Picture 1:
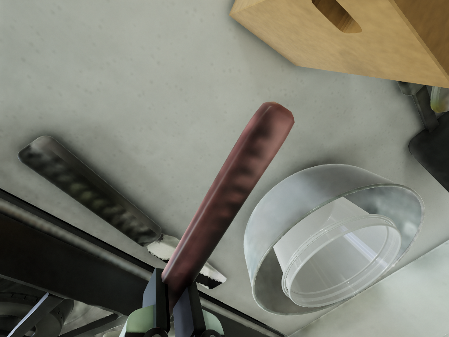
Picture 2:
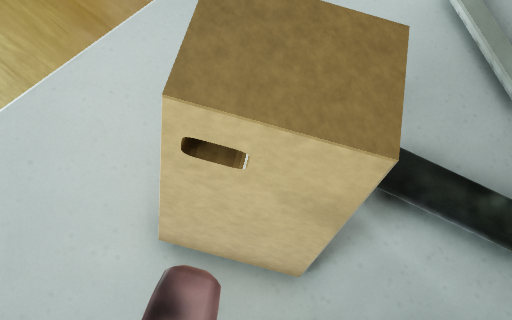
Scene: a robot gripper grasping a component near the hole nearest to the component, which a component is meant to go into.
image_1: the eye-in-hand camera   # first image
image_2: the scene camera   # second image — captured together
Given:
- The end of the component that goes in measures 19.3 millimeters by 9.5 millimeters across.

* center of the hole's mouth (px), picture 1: (336, 15)
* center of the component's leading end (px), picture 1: (282, 106)
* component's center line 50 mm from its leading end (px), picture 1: (228, 195)
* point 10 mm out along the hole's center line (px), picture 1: (319, 44)
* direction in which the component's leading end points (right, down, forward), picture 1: [0.47, -0.82, -0.33]
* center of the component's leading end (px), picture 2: (194, 270)
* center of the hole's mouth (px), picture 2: (215, 153)
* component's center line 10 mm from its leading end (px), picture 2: (184, 306)
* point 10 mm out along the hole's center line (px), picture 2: (206, 182)
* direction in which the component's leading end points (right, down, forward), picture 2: [0.21, -0.83, 0.52]
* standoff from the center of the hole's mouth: 3.42 cm
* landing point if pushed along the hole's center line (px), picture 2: (224, 164)
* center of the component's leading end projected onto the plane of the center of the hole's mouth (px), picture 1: (332, 23)

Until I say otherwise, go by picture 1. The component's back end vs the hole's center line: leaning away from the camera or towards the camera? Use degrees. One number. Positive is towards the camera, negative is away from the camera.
0

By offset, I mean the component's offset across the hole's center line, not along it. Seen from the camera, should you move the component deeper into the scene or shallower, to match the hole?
Shallower

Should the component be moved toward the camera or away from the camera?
toward the camera

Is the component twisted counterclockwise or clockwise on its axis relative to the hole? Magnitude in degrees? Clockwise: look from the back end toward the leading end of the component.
counterclockwise, 1 degree
